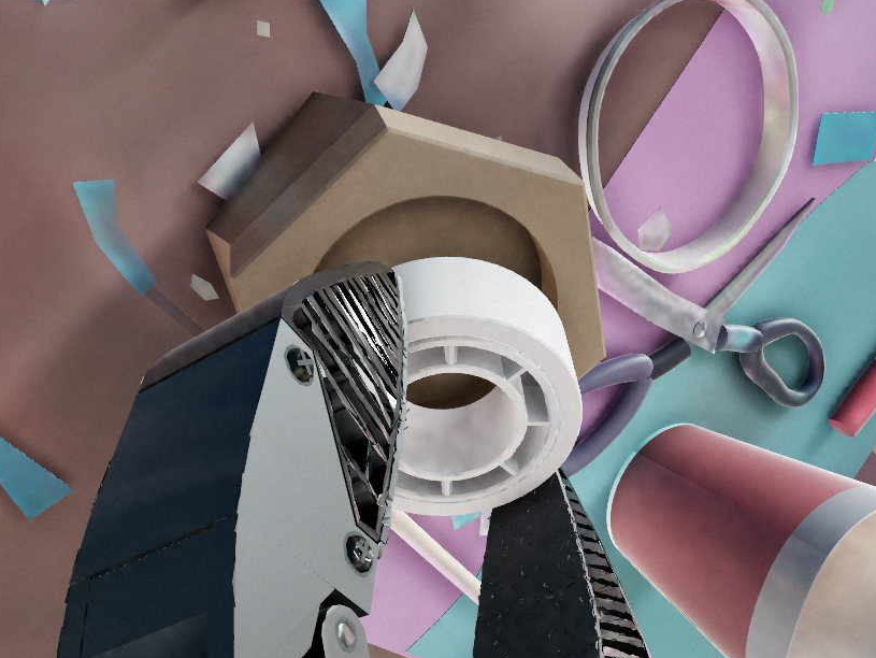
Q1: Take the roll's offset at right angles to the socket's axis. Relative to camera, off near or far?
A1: Far
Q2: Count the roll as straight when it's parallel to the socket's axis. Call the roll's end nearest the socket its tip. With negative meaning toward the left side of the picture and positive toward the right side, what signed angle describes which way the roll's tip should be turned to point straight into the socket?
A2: -11°
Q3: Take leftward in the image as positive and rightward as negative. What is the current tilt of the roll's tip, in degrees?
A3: -11°
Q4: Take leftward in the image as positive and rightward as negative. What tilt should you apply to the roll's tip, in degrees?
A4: 11°
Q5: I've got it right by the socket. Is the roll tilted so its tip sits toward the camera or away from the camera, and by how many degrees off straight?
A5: Tip toward the camera, 5°
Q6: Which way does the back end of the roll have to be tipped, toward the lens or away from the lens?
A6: Toward the lens
